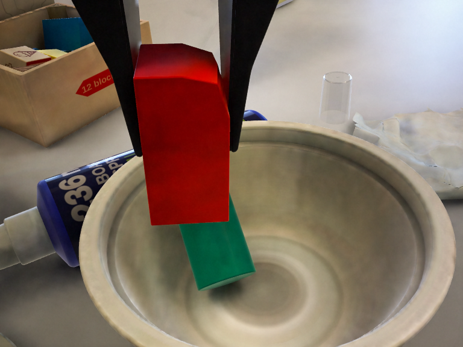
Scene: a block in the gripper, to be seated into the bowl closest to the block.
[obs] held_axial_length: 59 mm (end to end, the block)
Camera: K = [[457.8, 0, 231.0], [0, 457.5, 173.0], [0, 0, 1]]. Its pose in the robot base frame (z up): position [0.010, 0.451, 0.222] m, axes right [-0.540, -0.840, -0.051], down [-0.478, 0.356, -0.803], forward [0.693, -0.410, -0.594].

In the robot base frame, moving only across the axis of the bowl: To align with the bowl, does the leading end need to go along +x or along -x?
-x
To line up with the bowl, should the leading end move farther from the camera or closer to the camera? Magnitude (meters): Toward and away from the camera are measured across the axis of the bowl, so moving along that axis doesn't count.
0.008 m farther
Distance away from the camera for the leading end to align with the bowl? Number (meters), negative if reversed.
0.008
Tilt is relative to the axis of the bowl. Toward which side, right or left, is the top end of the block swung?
right
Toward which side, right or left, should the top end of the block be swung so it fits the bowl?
left
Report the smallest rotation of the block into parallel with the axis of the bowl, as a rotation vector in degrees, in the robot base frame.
[-3, 1, 0]
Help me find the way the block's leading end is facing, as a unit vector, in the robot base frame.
[0.02, 0.06, -1.00]
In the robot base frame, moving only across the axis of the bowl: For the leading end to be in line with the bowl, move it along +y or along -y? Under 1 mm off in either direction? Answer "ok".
-y
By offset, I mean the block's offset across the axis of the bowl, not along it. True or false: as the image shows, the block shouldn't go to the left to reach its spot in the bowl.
True
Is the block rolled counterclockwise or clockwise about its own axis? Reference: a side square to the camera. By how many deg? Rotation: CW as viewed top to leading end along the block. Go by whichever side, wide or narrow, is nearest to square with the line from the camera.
1° clockwise
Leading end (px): (189, 199)
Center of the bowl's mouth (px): (262, 210)
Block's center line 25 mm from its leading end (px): (186, 146)
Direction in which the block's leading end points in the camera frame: [-0.01, 0.81, 0.58]
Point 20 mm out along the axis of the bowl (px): (262, 173)
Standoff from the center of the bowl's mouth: 0.015 m
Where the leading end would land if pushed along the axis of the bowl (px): (193, 228)
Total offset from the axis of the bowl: 0.031 m
